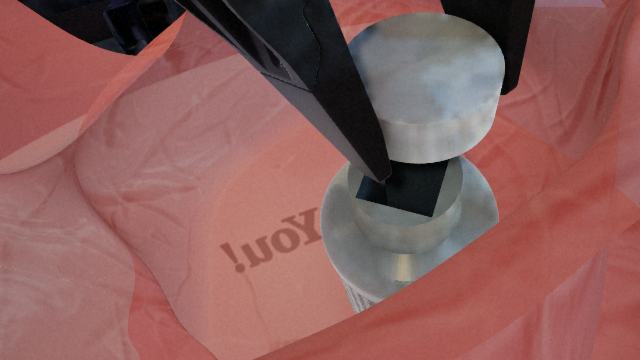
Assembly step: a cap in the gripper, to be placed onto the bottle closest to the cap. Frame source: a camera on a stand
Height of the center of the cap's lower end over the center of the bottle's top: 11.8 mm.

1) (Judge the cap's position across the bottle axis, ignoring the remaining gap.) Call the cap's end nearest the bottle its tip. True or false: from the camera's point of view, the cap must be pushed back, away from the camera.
False
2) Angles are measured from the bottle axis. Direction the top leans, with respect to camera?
Away from the camera.
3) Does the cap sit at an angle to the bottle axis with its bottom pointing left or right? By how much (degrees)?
Left, 1.9°
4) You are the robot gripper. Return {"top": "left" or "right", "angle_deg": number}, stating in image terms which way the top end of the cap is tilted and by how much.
{"top": "right", "angle_deg": 1.9}
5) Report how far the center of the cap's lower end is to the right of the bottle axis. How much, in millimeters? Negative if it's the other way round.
4
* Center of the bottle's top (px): (404, 173)
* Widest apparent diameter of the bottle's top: 115 px
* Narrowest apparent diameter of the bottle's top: 98 px
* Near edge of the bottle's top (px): (404, 226)
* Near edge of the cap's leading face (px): (420, 163)
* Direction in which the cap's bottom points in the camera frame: [0.13, 0.57, 0.81]
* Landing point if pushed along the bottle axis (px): (417, 129)
